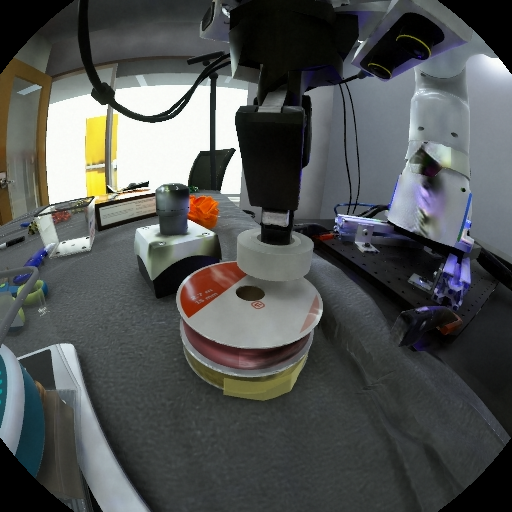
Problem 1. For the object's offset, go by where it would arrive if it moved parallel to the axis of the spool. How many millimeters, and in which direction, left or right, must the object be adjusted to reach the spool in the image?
14.2 mm, left
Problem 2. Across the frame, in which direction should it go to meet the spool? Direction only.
left
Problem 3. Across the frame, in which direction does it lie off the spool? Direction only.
right
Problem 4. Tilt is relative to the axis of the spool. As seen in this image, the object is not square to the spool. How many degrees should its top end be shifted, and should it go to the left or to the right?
2 degrees, to the right
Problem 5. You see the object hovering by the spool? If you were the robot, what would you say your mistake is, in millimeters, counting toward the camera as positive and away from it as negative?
-22.7 mm
